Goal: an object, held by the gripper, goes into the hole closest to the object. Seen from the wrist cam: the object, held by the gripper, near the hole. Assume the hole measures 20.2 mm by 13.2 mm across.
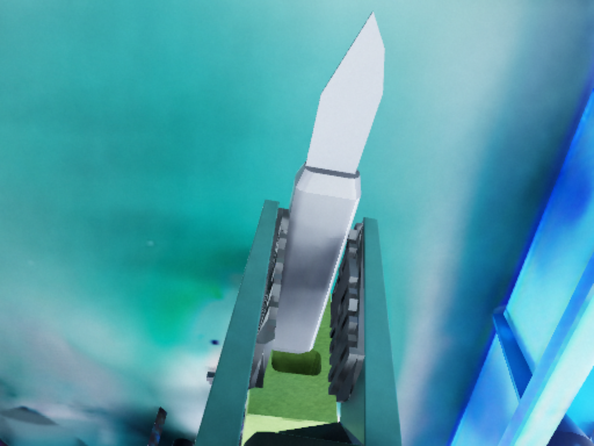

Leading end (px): (287, 342)
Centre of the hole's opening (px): (296, 360)
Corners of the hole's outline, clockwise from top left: (272, 345), (320, 350), (321, 376), (270, 371)
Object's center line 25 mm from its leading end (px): (298, 297)
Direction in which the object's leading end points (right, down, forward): [-0.17, 0.75, 0.63]
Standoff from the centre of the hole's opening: 21.5 mm
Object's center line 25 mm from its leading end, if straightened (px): (297, 292)
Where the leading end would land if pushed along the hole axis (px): (279, 380)
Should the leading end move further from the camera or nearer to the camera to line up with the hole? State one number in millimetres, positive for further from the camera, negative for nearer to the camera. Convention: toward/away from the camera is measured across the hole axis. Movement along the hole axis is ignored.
11.3
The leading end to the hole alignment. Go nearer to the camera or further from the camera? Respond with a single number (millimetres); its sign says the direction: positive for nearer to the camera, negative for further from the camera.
-11.3
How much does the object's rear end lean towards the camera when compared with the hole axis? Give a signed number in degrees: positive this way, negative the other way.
5
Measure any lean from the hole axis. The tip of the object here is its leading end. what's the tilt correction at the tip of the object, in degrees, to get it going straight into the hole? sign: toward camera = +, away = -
+5°
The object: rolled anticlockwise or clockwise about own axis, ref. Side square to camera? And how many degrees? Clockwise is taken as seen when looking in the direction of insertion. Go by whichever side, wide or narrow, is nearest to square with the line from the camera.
Anticlockwise, 9 deg
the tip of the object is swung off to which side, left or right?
left
